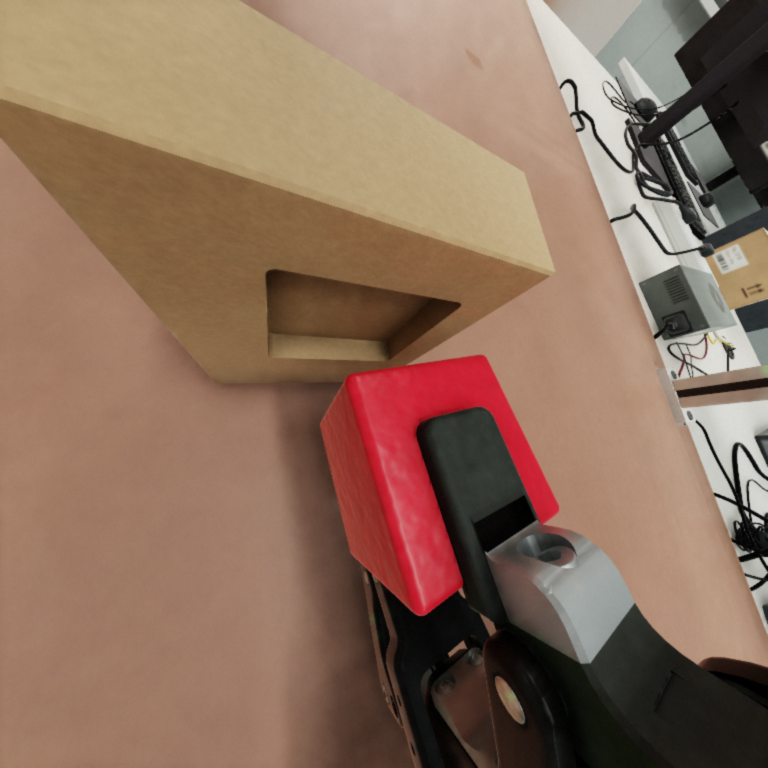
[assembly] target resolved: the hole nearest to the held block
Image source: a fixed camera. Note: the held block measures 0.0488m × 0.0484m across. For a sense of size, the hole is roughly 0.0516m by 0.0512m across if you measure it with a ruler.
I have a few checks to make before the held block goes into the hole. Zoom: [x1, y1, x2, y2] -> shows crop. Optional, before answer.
[50, 180, 520, 650]
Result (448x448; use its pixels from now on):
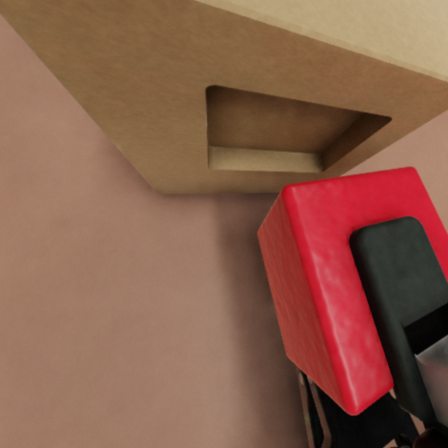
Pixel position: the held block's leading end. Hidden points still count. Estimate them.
[327, 200]
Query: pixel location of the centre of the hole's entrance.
[288, 147]
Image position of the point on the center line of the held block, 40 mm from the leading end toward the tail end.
[365, 309]
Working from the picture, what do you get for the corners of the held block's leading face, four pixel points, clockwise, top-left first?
[281, 182], [415, 163], [348, 209], [255, 230]
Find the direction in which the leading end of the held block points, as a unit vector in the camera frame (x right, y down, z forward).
[-0.31, -0.91, 0.28]
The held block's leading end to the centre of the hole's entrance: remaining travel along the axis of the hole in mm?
18.7 mm
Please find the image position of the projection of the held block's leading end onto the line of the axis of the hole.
[293, 198]
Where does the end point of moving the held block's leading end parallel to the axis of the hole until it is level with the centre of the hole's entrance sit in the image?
[321, 155]
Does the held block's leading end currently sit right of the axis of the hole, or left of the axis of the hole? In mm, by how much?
right, 11.9 mm
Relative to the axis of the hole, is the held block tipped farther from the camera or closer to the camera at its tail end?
closer
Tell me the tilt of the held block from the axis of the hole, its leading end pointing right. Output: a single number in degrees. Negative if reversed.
-11
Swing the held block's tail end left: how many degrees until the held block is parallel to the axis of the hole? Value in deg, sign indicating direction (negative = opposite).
11
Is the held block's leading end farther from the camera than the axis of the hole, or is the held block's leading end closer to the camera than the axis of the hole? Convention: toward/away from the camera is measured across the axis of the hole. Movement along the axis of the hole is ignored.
farther
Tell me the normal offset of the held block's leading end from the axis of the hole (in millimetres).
16.2 mm
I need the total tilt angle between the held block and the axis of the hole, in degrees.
12 degrees
